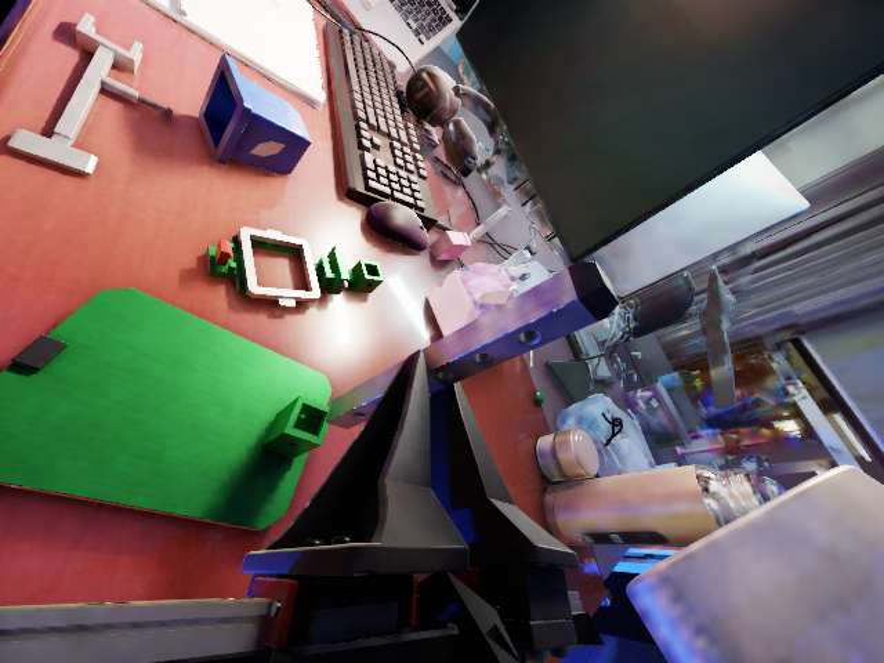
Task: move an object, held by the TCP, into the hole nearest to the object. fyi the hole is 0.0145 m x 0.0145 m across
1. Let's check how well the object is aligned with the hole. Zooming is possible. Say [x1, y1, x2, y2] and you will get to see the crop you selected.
[260, 360, 400, 500]
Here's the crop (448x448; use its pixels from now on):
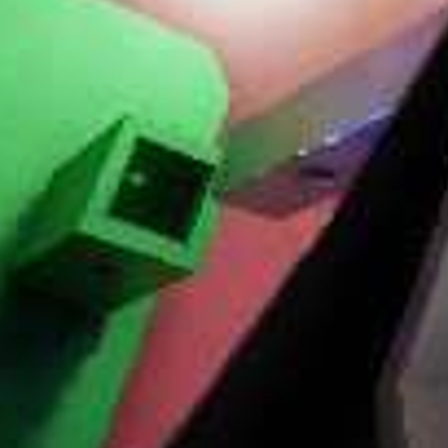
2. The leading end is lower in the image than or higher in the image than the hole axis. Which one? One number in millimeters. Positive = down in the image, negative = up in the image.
6.1
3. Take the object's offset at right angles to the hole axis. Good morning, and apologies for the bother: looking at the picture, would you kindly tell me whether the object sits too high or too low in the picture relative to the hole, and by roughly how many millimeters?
Too low, by 6.1 mm
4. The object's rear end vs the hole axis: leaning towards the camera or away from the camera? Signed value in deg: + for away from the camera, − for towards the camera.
4
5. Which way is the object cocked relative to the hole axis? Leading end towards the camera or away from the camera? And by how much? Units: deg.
Towards, 4 deg
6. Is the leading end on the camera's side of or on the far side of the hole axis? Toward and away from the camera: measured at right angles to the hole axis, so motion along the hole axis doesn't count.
Far side
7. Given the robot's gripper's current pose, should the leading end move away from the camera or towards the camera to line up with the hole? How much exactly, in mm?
Towards, 6.5 mm
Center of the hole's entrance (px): [161, 191]
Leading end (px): [247, 177]
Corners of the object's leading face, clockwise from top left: [225, 133], [285, 156], [269, 222], [205, 201]
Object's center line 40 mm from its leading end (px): [373, 114]
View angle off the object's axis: 32 deg
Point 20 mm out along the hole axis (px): [205, 163]
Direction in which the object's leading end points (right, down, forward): [-0.71, 0.41, 0.57]
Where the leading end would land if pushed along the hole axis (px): [206, 201]
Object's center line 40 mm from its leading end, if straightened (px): [357, 113]
